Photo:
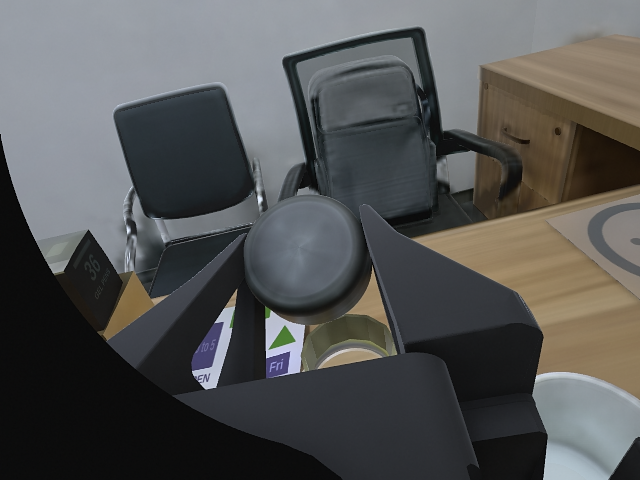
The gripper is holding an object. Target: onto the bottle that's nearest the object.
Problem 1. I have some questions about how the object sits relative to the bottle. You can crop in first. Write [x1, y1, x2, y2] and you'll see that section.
[140, 150, 470, 480]
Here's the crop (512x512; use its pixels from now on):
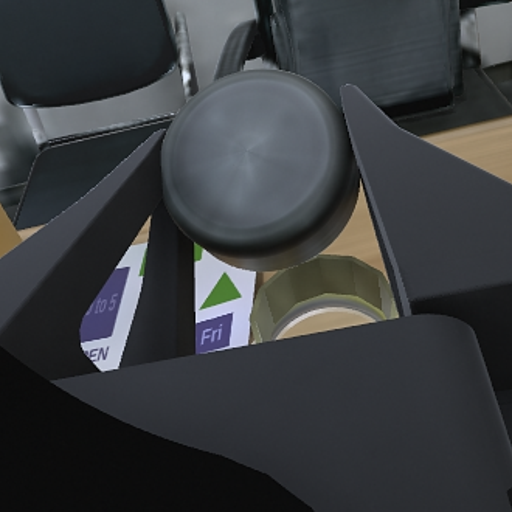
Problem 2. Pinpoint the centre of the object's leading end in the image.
[269, 180]
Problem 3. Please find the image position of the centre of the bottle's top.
[322, 309]
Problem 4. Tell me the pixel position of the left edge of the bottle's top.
[249, 327]
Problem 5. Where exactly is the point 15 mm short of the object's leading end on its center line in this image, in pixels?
[251, 156]
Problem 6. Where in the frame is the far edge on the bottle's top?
[308, 255]
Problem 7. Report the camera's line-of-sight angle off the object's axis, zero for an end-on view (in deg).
24°
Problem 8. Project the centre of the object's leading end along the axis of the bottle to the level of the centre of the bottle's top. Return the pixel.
[292, 272]
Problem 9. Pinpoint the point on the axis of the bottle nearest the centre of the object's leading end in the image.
[301, 215]
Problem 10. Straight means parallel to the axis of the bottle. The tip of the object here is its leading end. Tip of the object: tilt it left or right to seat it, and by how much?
Left by 8°
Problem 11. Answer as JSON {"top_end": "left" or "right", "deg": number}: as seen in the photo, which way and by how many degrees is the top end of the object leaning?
{"top_end": "left", "deg": 8}
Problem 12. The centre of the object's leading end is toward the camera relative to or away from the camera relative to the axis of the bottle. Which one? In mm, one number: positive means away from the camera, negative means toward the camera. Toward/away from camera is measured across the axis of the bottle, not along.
13.8
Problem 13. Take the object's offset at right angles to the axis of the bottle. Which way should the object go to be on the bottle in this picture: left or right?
right
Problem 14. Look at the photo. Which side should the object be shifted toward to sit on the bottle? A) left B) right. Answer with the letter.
B
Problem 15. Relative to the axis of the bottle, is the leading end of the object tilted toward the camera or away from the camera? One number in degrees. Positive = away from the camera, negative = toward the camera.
29
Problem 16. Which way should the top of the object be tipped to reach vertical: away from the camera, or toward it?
away
